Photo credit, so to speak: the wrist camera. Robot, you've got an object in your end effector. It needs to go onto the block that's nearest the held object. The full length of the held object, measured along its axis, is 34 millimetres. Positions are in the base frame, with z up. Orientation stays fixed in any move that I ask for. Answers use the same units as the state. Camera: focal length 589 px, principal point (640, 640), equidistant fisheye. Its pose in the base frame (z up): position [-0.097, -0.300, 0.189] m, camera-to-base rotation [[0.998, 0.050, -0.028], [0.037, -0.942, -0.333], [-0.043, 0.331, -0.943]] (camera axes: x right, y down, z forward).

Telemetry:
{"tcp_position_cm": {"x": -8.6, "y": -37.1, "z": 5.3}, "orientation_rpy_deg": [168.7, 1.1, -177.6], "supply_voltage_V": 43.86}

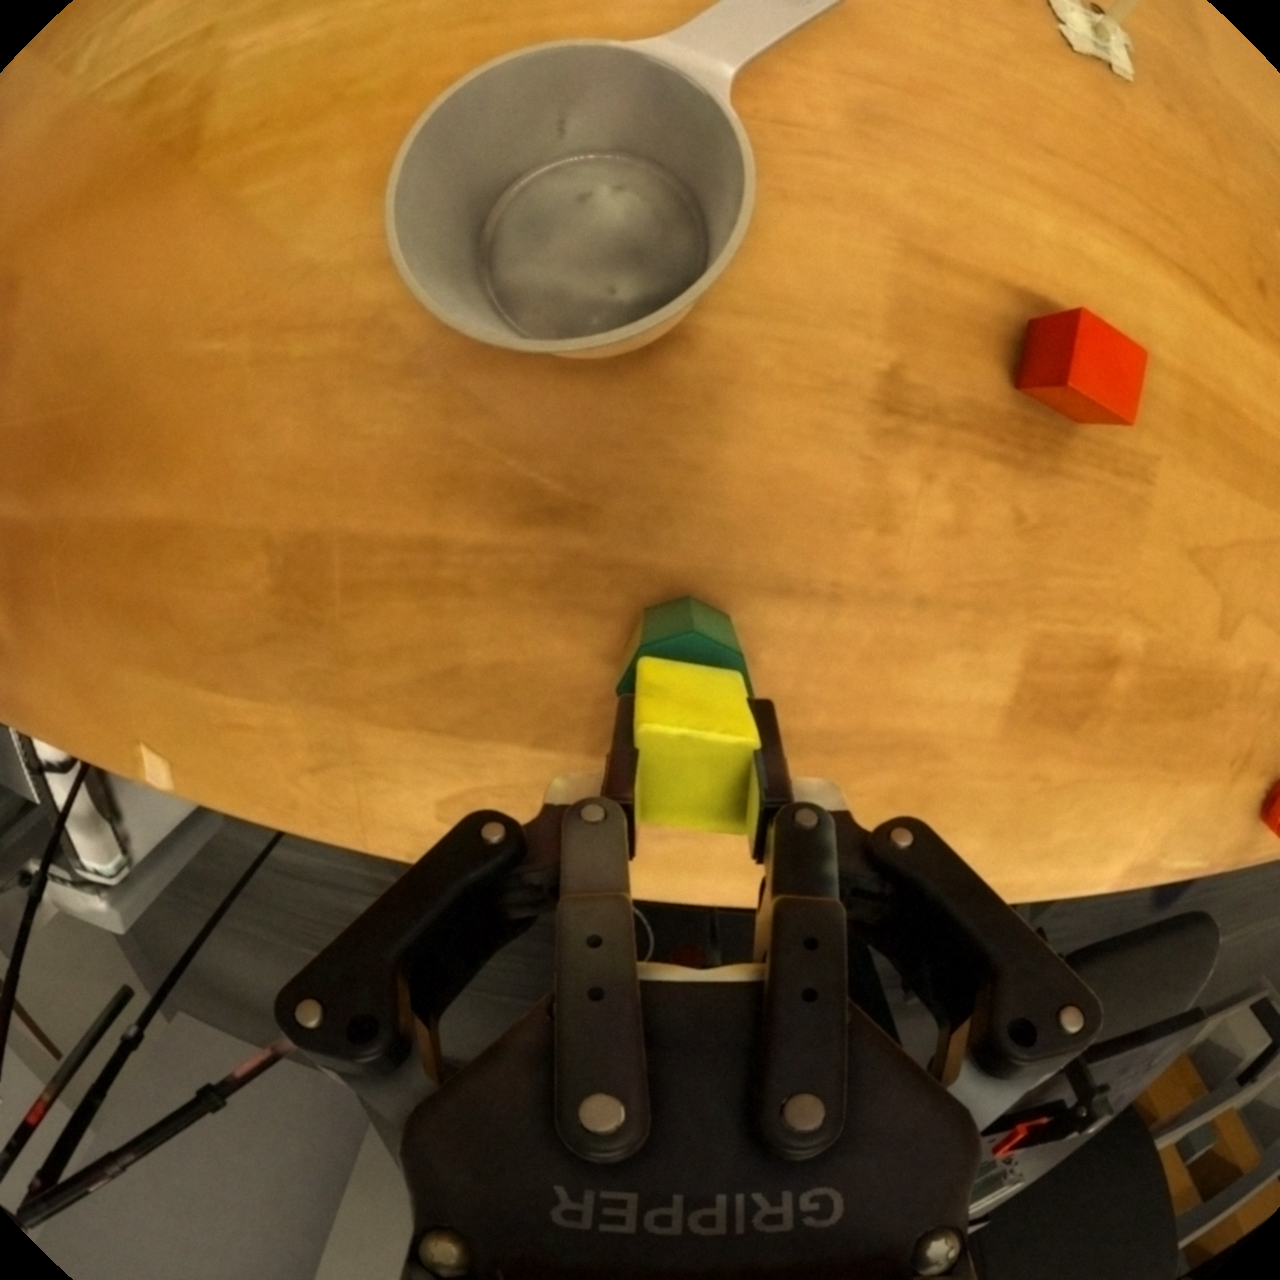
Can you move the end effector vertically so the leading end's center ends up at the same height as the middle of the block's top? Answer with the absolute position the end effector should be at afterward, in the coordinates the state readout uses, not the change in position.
{"x": -8.6, "y": -37.1, "z": 5.0}
